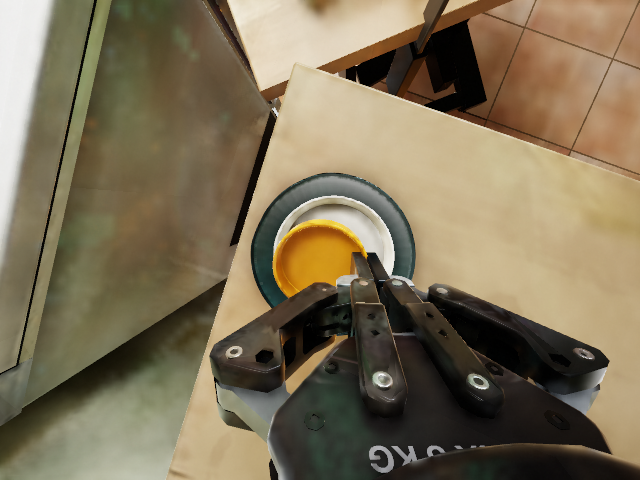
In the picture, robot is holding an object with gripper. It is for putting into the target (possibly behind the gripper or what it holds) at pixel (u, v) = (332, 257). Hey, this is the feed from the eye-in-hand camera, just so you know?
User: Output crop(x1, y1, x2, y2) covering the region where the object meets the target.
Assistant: crop(230, 140, 450, 360)
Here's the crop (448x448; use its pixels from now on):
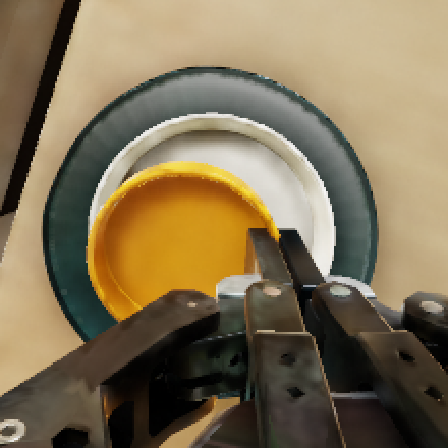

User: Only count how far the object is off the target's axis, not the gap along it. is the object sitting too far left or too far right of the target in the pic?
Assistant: too far left

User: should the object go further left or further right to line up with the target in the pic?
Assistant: further right

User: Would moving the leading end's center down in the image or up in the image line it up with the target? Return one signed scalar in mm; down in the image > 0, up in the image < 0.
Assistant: 3

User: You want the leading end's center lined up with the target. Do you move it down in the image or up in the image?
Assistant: Down

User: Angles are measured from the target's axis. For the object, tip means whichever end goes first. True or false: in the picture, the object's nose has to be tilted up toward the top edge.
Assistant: False

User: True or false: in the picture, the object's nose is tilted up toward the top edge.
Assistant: True
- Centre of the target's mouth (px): (208, 238)
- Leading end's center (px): (186, 247)
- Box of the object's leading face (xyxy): [97, 160, 277, 326]
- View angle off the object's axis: 24.5°
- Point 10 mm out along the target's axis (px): (208, 243)
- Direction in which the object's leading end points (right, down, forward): [0.08, -0.33, 0.94]
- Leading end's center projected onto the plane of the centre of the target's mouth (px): (190, 229)
